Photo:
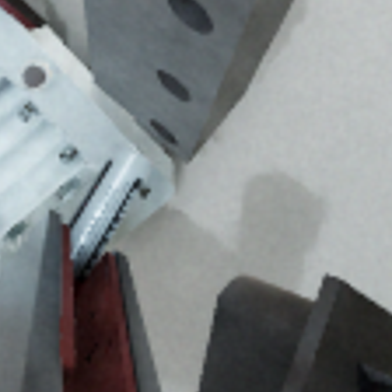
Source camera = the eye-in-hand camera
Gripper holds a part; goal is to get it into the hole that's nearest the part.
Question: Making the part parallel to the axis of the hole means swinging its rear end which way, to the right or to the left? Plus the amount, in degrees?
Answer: Left, 10.2°
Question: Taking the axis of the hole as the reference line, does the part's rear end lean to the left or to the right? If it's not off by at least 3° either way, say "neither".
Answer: Right
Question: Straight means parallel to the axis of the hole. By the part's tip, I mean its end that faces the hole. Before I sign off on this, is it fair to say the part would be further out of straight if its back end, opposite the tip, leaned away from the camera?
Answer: Yes
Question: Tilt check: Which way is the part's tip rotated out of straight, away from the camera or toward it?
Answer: The tip is rotated 8.6° toward the camera.
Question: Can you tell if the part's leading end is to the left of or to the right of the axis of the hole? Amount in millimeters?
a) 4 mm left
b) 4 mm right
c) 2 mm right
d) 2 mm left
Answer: b
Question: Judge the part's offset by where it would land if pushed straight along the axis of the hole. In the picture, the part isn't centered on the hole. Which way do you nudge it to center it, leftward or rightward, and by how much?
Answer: Leftward, 4 mm
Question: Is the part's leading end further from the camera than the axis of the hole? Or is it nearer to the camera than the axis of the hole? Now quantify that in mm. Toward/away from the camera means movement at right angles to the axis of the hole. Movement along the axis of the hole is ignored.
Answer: Unclear from this view: probably between 4 mm nearer and 8 mm further. A closer look or another angle would help.
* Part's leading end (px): (136, 151)
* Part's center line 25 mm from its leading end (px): (78, 249)
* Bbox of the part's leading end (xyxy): [119, 140, 154, 163]
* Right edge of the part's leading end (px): (154, 163)
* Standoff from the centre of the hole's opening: 17 mm
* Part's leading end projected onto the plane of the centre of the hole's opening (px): (181, 100)
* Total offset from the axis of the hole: 6 mm
